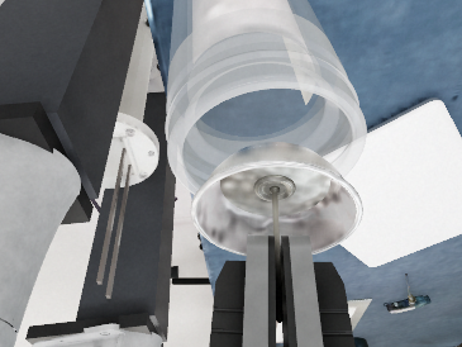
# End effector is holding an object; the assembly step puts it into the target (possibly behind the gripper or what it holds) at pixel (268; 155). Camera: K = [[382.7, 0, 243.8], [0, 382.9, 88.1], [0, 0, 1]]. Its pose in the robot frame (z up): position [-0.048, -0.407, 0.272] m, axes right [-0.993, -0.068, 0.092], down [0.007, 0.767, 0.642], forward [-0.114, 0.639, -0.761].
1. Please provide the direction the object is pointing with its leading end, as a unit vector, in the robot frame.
[-0.12, 0.00, -0.99]

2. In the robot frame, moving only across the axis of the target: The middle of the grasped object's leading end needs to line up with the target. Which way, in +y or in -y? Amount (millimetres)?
-y, 3 mm

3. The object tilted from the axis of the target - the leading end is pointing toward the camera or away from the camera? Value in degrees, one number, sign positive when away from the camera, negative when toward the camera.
2

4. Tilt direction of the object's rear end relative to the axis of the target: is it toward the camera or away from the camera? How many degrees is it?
toward, 2°

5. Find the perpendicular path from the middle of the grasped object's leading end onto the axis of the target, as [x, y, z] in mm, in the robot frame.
[1.4, -3.5, 0.0]

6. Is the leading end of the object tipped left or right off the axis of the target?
right

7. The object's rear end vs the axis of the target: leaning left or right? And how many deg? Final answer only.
left, 7°

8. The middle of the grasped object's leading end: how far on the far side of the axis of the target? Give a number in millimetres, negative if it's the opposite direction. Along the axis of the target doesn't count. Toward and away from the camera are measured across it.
4

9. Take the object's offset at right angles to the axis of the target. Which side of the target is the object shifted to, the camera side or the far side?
The far side, 4 mm.
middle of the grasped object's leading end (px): (274, 174)
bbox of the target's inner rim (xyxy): [181, 91, 354, 204]
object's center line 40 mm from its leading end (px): (279, 317)
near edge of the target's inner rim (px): (256, 91)
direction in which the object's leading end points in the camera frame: [0.03, -0.64, 0.77]
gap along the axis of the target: 5 mm
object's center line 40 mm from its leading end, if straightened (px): (300, 317)
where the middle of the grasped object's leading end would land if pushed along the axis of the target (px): (271, 162)
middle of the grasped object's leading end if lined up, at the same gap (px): (271, 167)
